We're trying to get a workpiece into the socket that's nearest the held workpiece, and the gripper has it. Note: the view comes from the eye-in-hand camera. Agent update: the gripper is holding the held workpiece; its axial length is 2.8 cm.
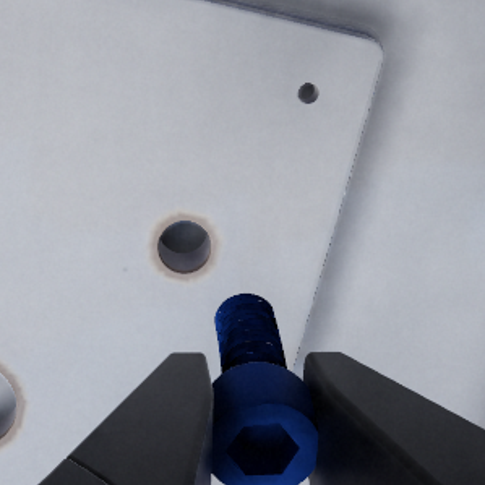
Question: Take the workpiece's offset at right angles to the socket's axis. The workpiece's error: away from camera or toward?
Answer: Toward the camera.
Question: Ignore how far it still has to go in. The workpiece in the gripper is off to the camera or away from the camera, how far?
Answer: To the camera, 1.8 mm.
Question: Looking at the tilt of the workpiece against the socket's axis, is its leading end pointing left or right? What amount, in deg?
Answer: right, 2°
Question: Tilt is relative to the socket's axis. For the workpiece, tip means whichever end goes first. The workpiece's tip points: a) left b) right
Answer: b
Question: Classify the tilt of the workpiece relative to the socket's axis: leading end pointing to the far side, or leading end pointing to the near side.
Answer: near side
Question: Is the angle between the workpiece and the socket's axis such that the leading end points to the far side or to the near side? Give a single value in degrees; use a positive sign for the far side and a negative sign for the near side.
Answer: -6
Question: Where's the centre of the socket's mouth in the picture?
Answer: [184, 247]
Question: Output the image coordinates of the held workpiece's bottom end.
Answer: [244, 317]
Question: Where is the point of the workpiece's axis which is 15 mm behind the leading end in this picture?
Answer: [253, 380]
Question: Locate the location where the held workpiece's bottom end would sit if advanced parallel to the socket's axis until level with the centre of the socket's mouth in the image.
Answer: [224, 230]
